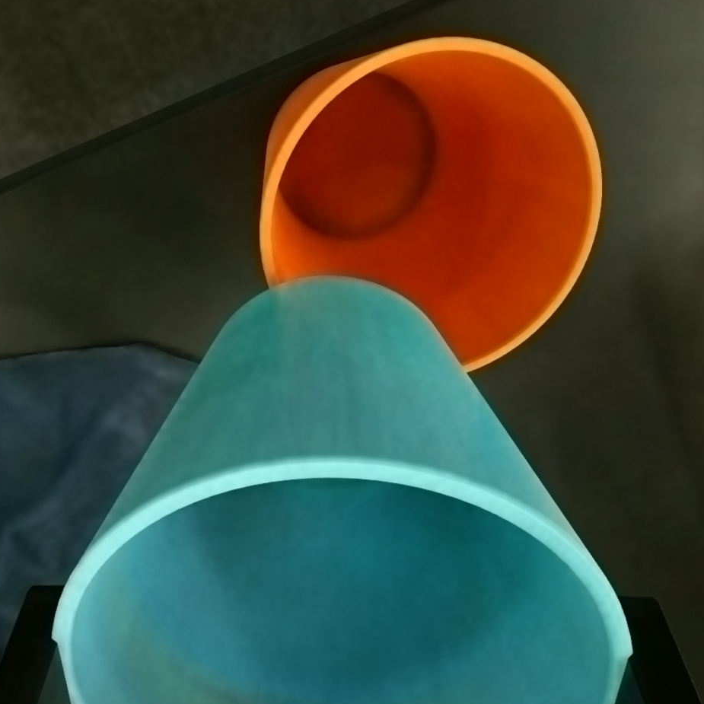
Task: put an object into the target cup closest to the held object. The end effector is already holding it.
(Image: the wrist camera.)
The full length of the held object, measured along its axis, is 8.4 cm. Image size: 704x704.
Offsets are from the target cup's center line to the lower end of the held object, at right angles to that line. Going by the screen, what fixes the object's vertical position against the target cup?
Bring it higher

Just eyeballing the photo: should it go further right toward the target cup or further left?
It should go further right.

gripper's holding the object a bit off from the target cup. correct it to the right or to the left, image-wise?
to the right

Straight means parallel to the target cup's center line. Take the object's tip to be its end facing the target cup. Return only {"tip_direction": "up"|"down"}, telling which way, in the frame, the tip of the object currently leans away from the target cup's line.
{"tip_direction": "up"}

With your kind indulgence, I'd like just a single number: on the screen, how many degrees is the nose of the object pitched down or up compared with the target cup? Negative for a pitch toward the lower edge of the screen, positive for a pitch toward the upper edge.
+3.2°

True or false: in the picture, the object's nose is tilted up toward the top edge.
True

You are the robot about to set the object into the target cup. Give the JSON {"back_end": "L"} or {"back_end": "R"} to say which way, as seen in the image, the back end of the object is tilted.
{"back_end": "L"}
